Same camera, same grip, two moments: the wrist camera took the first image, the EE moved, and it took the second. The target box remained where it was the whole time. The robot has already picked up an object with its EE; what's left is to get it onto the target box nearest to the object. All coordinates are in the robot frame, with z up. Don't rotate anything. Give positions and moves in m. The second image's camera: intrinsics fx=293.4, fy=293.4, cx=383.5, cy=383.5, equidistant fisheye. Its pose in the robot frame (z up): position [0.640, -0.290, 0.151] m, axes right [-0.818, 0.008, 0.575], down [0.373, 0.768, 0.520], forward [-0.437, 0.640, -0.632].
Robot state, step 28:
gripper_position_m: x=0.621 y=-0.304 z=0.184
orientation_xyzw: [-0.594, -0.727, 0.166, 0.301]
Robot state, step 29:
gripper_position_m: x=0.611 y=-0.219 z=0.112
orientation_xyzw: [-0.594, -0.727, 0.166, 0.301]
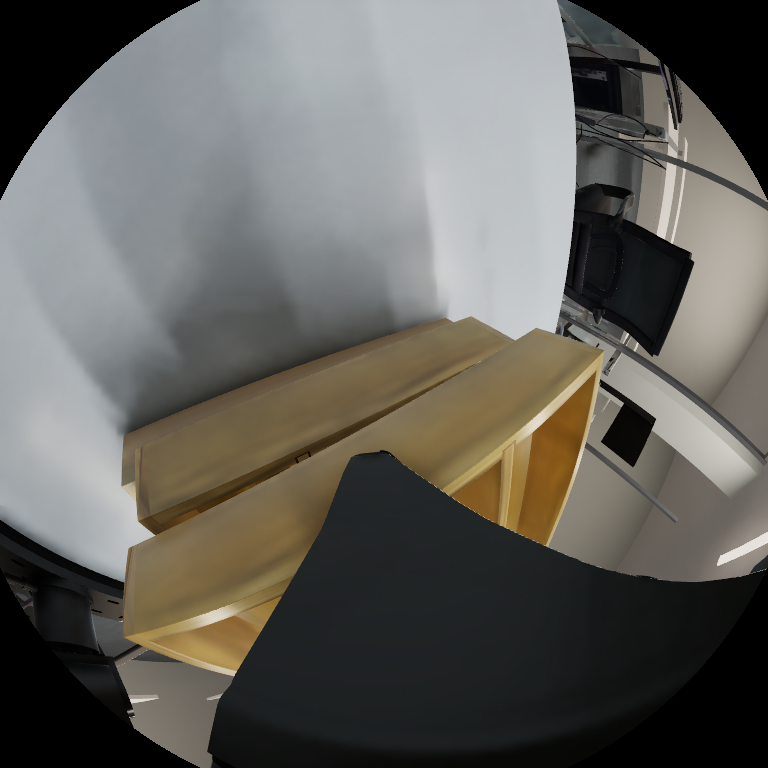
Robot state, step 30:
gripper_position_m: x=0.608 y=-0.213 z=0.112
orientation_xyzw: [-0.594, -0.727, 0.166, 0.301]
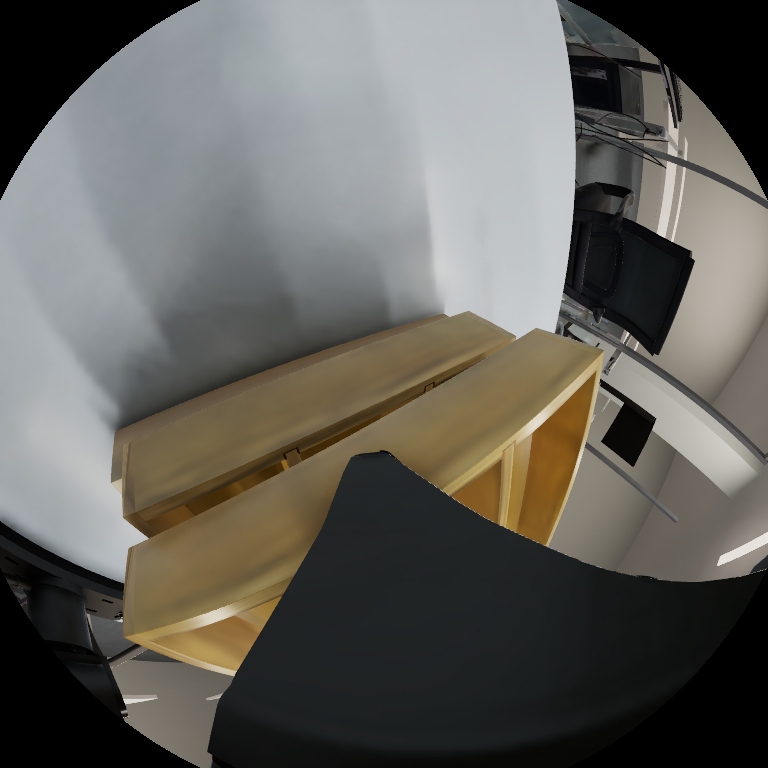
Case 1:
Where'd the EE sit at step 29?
x=0.611 y=-0.219 z=0.112
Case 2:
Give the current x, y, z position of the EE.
x=0.608 y=-0.213 z=0.112
